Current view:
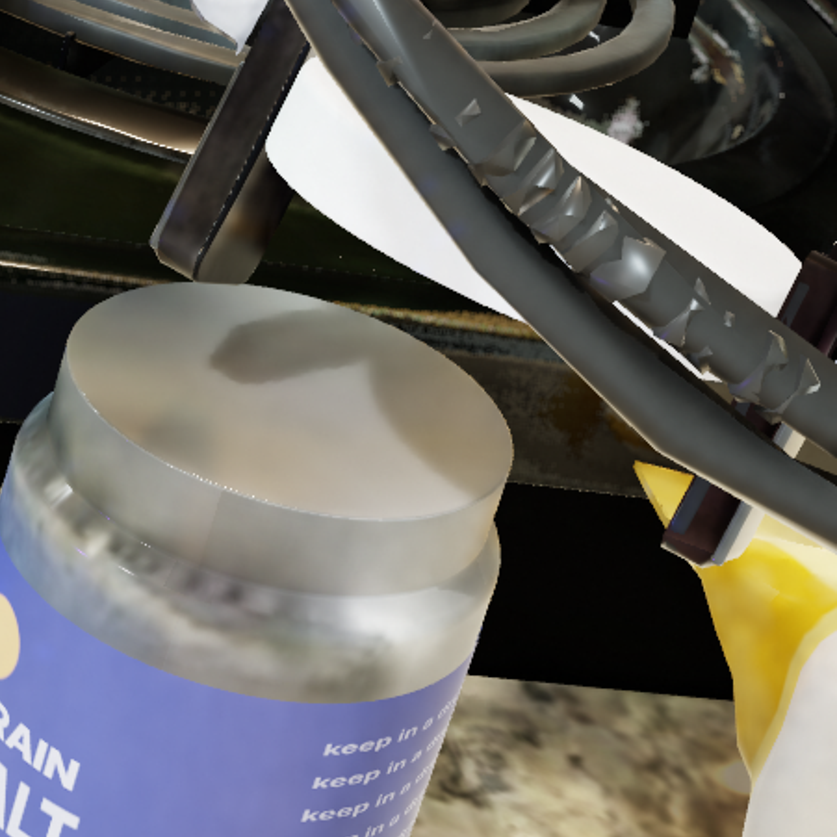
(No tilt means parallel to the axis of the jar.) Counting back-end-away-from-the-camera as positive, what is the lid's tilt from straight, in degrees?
10 degrees

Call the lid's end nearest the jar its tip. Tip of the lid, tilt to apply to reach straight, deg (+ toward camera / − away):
-10°

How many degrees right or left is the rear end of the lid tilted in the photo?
7° right.

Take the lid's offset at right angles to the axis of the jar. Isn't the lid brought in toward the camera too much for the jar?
Yes

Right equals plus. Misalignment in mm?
21.5 mm

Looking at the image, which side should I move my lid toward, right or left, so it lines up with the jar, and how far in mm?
Left, 21.5 mm
